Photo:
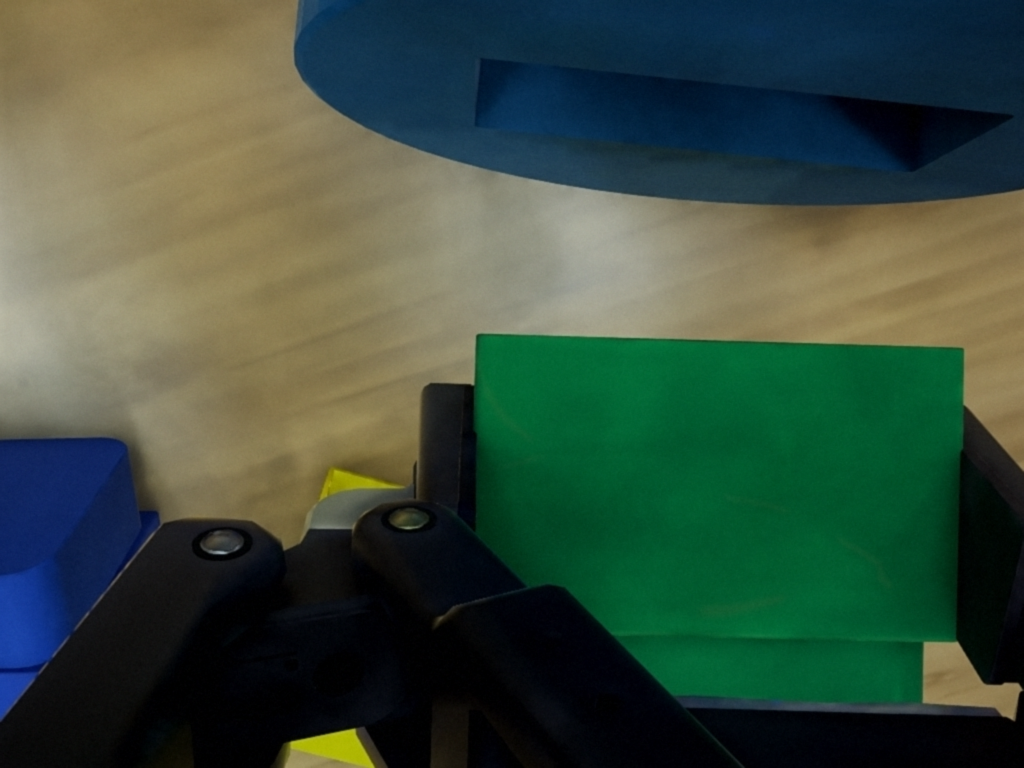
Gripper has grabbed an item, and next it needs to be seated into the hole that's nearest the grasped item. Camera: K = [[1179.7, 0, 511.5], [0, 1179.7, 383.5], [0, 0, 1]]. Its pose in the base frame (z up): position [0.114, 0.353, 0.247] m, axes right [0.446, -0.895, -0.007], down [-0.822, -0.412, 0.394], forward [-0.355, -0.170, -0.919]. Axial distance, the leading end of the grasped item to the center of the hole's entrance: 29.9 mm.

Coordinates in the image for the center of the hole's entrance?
(718, 121)

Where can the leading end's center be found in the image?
(699, 348)

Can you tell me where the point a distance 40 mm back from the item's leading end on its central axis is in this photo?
(693, 634)

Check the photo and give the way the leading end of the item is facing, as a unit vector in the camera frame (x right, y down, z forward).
[0.03, -1.00, 0.03]

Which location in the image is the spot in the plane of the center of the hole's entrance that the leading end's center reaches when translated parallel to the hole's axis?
(718, 137)

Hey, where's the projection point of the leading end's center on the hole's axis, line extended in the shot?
(698, 343)

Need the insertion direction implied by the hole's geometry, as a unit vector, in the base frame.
[0.85, 0.32, -0.42]

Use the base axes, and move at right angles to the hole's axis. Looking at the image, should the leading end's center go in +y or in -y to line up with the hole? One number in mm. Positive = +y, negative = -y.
3.0

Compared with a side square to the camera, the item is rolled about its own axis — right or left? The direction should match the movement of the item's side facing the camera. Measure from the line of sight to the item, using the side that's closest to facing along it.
right

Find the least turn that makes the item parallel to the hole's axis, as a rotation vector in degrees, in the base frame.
[-1, -1, -4]

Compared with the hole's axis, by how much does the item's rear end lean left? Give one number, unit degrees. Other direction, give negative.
-4

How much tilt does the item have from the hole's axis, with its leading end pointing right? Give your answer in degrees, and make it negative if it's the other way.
-4

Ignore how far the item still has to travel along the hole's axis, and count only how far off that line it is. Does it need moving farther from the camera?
No.

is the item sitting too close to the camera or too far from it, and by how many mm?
too far from the camera, 8.7 mm

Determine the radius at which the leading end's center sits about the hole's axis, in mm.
8.7 mm
